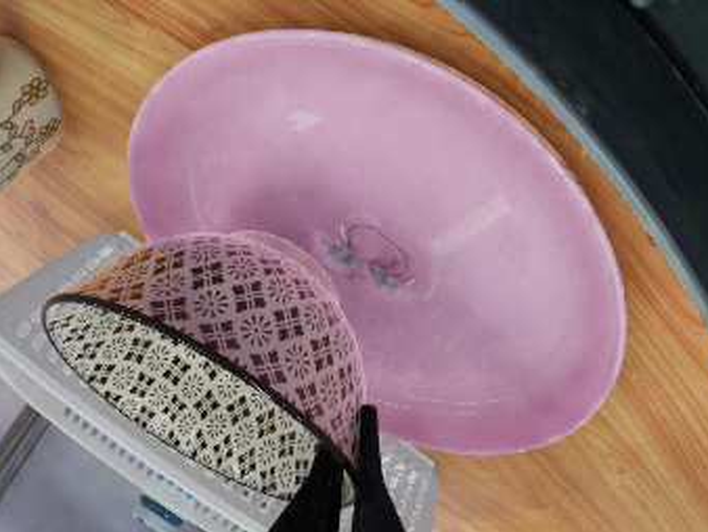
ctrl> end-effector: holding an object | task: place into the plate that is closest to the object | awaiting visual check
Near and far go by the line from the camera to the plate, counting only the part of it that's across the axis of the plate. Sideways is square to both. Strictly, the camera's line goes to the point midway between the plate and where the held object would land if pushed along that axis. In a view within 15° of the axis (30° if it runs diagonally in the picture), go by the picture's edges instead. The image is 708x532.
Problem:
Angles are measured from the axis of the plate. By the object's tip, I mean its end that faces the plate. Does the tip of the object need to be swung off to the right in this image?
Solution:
Yes.
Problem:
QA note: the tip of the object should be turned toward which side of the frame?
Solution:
Right
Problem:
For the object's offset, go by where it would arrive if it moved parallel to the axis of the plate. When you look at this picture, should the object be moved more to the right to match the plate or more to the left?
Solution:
right
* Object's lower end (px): [276, 282]
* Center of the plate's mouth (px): [339, 302]
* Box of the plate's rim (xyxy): [132, 41, 616, 450]
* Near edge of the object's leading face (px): [298, 245]
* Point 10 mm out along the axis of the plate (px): [326, 322]
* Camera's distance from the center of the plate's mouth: 17.9 cm
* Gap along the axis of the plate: 3.8 mm
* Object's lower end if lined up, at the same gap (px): [334, 310]
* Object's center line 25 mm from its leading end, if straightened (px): [239, 331]
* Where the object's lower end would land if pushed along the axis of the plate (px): [281, 275]
